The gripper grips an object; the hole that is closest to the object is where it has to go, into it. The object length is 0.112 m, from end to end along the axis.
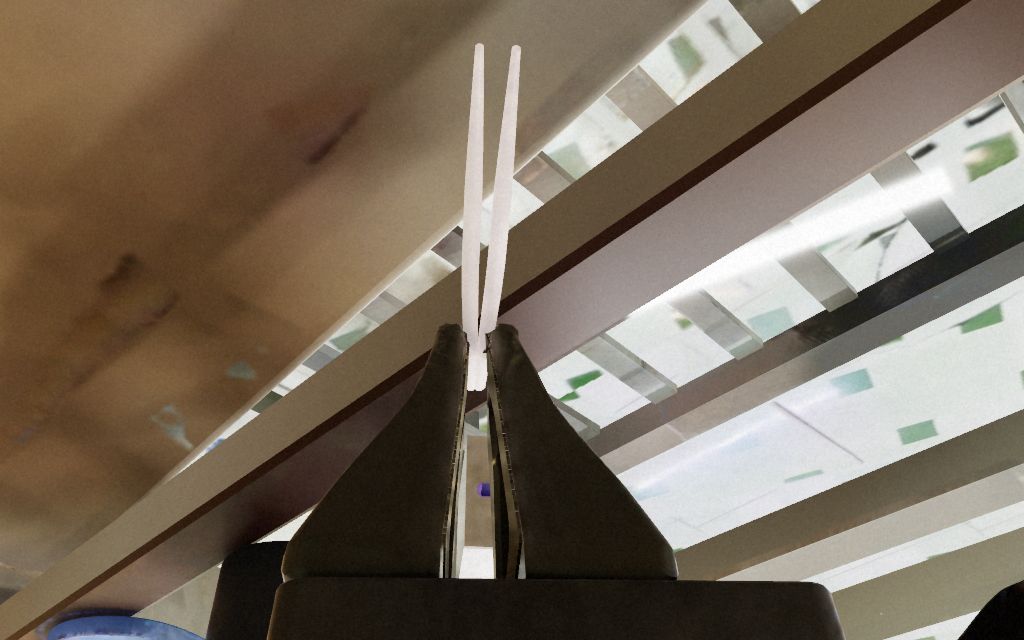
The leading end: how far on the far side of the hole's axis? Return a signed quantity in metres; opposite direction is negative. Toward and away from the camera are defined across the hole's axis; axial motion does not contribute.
-0.0014

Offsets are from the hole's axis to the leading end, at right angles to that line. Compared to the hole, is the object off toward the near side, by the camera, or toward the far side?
Toward the near side, 1.4 mm.

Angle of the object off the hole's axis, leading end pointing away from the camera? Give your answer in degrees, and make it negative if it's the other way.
17.7

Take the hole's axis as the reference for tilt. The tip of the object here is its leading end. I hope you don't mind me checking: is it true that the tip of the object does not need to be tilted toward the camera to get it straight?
No

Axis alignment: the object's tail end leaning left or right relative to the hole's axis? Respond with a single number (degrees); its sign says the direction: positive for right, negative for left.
-0.7

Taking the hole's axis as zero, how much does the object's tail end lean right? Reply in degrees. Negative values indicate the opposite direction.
-0.7
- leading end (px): (475, 384)
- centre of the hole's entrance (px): (491, 490)
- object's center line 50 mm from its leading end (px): (481, 289)
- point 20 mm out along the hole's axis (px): (498, 450)
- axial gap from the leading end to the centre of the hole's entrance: 0.0476 m
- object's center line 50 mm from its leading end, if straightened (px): (496, 225)
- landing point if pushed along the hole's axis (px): (460, 489)
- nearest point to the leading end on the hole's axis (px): (510, 385)
